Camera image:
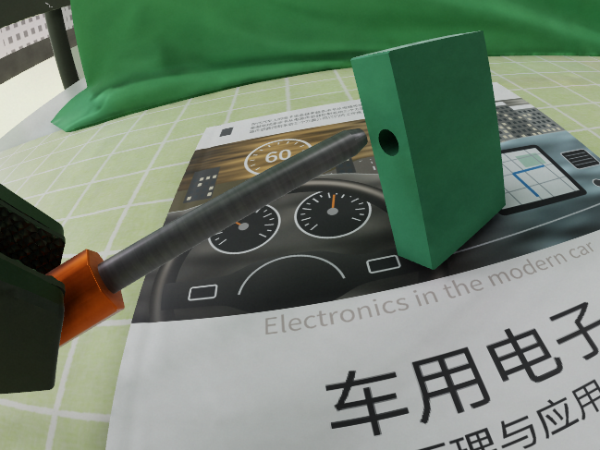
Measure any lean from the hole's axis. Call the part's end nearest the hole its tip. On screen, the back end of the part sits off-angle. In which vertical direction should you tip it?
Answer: Up
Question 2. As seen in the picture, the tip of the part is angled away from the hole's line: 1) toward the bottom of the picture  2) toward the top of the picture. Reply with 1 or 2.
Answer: 2
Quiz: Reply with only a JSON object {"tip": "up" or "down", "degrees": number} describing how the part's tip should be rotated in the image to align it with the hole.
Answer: {"tip": "down", "degrees": 3}
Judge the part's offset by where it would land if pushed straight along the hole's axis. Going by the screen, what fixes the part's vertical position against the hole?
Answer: Bring it lower
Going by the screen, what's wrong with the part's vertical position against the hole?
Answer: It's high
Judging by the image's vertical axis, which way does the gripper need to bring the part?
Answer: Down
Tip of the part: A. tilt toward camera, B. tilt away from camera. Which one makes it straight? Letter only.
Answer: B
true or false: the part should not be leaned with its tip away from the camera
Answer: false
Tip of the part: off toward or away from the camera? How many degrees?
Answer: Toward, 4°
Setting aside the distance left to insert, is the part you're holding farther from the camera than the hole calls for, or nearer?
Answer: Nearer
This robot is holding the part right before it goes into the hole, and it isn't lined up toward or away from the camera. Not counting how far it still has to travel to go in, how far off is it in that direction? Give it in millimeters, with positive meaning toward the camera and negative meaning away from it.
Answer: +1.2 mm
